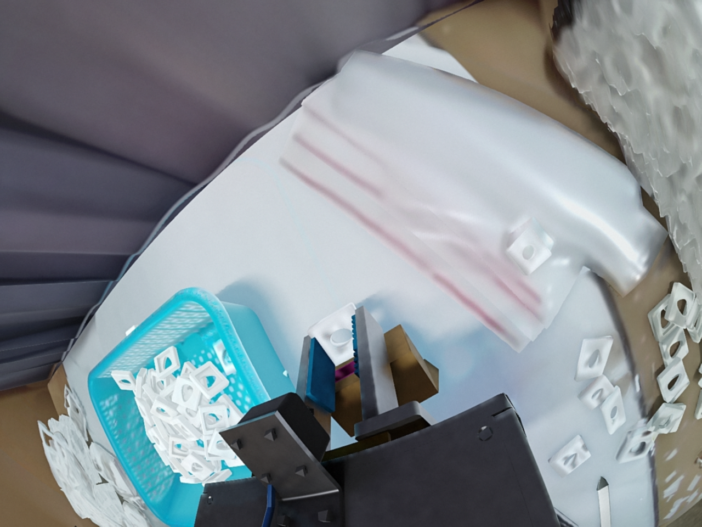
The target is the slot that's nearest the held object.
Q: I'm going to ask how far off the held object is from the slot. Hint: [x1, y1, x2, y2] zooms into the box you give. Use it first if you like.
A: [310, 300, 420, 410]
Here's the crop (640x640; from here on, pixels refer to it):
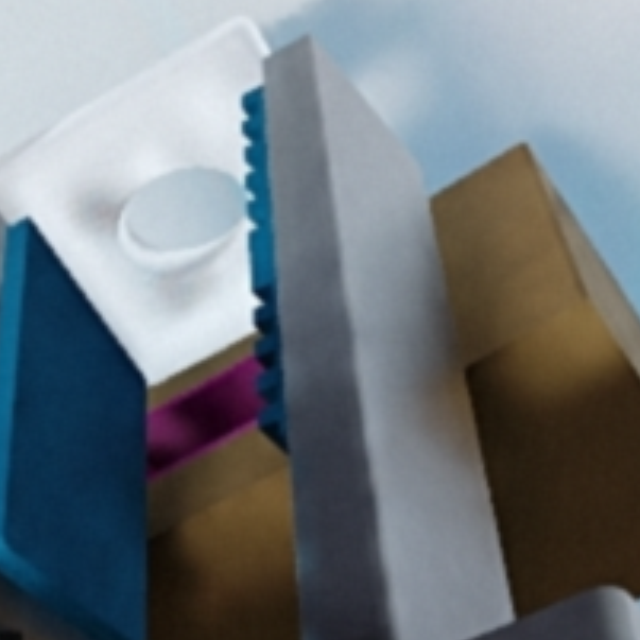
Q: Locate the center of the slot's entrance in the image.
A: (262,384)
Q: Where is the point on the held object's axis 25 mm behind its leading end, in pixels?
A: (132,132)
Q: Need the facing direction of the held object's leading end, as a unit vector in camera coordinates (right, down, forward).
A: [0.54, 0.84, 0.10]
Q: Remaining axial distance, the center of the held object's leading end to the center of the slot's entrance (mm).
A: 6.3 mm
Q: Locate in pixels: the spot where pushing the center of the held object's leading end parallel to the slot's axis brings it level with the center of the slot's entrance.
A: (293,359)
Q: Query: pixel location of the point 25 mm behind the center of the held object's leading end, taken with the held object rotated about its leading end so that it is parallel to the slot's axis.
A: (130,139)
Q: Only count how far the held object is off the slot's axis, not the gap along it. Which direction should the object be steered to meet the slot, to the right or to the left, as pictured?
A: It should be steered to the left.
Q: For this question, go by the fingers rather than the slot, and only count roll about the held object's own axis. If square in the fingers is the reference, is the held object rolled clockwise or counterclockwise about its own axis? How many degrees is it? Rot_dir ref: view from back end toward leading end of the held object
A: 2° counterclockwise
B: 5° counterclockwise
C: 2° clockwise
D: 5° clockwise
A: B
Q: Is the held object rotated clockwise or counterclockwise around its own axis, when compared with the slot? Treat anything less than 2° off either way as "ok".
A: Clockwise
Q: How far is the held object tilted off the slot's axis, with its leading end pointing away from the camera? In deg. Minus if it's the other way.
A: -4
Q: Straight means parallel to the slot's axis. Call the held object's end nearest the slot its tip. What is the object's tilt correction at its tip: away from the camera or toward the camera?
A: The tip needs 4° away from the camera.
